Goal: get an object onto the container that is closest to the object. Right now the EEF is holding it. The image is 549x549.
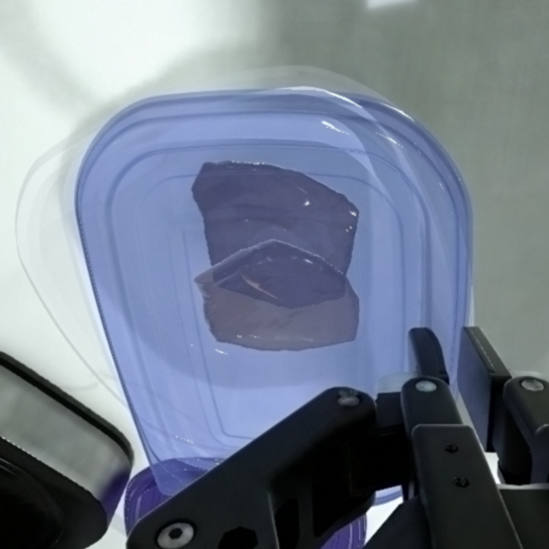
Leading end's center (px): (280, 343)
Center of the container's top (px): (254, 336)
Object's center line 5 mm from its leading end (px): (277, 352)
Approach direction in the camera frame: [0.03, -0.54, 0.84]
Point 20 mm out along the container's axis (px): (243, 375)
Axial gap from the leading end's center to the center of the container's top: 8.4 mm
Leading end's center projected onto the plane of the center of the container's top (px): (283, 328)
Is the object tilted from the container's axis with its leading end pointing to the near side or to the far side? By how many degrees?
1.2° to the far side
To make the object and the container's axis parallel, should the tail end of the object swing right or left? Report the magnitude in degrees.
3.7° right
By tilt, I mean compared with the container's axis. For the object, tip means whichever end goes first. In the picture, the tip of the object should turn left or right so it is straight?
left
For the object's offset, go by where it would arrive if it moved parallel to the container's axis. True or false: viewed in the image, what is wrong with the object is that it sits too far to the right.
True
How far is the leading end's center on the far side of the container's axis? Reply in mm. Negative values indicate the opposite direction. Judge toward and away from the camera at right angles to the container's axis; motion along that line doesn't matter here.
-6.3
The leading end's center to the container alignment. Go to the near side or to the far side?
Far side
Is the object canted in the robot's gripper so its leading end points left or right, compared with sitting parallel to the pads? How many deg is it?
4.1° right
